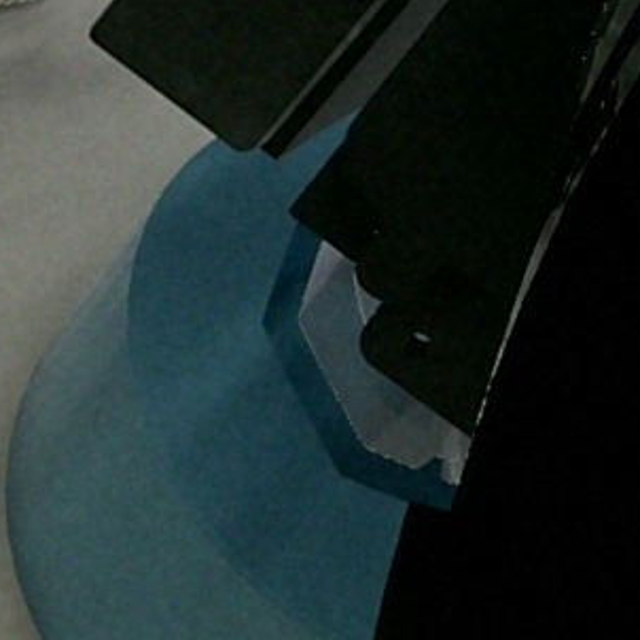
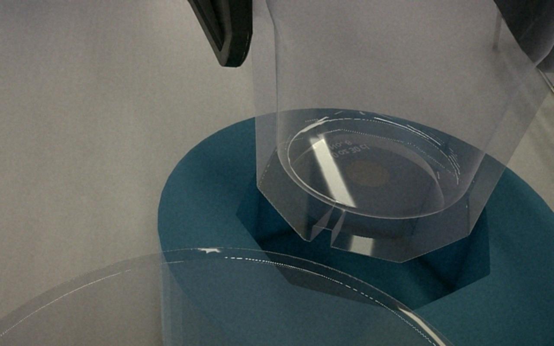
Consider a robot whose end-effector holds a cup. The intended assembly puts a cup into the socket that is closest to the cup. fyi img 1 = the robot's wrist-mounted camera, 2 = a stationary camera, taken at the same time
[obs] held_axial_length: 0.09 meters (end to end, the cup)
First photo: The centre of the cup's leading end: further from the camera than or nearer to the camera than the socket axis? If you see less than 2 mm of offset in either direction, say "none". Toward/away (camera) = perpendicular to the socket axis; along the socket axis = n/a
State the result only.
nearer
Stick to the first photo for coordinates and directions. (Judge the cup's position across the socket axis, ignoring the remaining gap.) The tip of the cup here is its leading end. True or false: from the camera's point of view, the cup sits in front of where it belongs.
True
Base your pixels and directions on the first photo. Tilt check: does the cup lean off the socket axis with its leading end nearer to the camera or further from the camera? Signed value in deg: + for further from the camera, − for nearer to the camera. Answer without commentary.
1
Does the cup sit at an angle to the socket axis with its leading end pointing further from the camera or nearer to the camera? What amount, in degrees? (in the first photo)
further, 1°
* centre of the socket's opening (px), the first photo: (444, 335)
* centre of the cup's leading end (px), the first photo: (452, 331)
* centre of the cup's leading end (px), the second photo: (365, 186)
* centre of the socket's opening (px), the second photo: (365, 210)
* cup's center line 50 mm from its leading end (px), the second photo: (401, 28)
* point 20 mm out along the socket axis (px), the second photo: (377, 156)
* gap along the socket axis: 6.1 mm
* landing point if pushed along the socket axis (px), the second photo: (361, 202)
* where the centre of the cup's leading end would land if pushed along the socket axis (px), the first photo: (435, 347)
